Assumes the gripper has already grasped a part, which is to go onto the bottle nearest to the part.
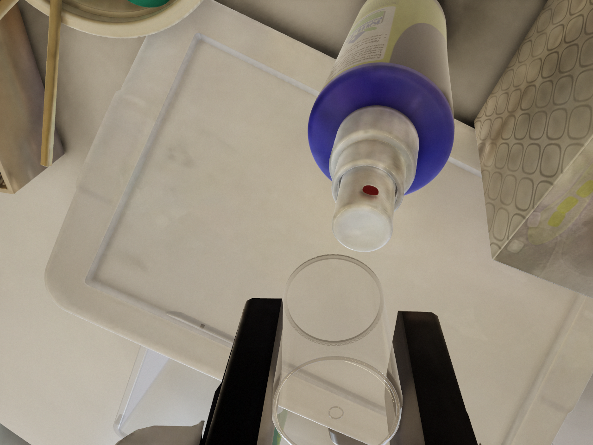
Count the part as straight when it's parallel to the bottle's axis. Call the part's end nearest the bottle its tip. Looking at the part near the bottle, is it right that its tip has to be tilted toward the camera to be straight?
Yes
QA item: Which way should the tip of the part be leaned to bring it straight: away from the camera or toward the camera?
The tip should be leaned 19° toward the camera.
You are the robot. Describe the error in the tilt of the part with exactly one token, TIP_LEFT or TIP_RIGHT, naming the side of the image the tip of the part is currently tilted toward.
TIP_LEFT
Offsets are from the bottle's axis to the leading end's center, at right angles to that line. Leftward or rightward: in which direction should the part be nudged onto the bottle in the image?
Rightward
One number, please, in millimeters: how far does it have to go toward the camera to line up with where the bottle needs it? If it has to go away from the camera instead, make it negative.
+4 mm
